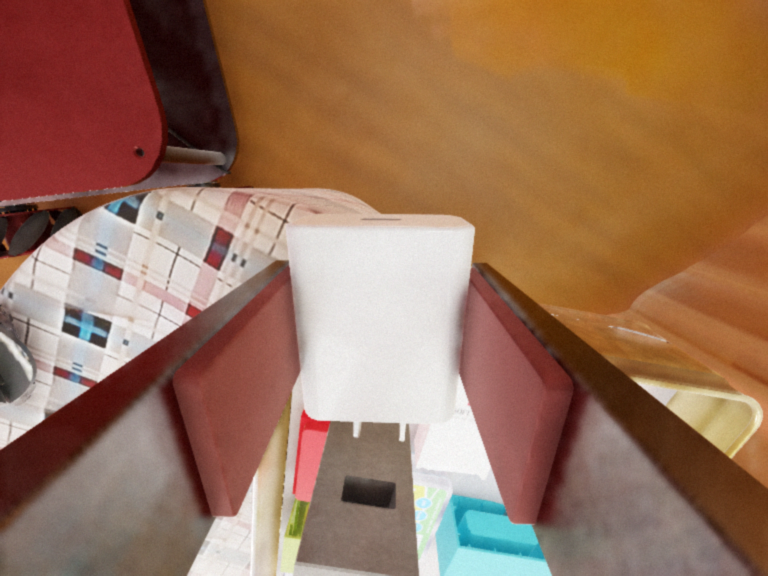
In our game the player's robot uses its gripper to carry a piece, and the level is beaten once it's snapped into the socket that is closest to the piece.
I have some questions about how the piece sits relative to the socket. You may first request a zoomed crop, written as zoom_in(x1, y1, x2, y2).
zoom_in(230, 230, 520, 520)
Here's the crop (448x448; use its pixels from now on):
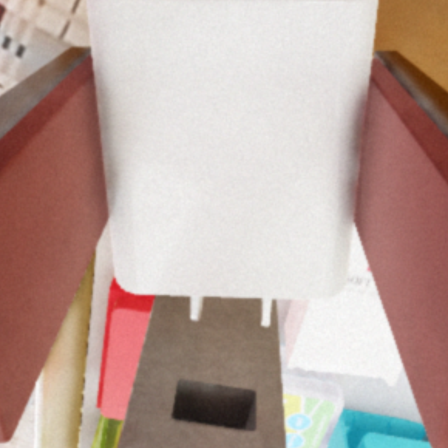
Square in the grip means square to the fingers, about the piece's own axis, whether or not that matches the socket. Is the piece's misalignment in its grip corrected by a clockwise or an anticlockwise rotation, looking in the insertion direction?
Anticlockwise
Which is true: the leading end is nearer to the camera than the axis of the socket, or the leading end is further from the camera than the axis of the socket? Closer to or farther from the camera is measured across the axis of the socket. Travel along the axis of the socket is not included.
further
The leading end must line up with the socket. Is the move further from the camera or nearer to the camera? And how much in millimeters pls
4.5 mm nearer
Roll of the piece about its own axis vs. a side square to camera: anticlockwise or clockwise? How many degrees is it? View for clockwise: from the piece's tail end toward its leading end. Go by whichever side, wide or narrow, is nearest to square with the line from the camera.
4.7° clockwise
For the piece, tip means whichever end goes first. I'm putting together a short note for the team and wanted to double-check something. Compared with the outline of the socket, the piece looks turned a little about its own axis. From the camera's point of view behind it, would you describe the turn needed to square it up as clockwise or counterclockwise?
Counterclockwise
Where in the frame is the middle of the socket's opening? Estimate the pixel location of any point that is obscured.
(215, 404)
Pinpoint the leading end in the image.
(231, 317)
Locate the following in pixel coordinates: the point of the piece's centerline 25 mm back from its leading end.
(231, 201)
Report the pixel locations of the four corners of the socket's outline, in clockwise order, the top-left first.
(177, 378), (255, 390), (256, 432), (171, 418)
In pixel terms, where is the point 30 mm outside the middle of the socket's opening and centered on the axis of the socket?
(246, 280)
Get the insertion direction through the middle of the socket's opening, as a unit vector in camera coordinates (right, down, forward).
[-0.19, 0.92, 0.35]
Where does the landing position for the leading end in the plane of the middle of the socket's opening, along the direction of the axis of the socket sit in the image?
(215, 380)
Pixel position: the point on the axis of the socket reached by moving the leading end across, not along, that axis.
(231, 339)
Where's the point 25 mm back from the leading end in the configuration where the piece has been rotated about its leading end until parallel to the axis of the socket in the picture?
(258, 204)
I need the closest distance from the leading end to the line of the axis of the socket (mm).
4.6
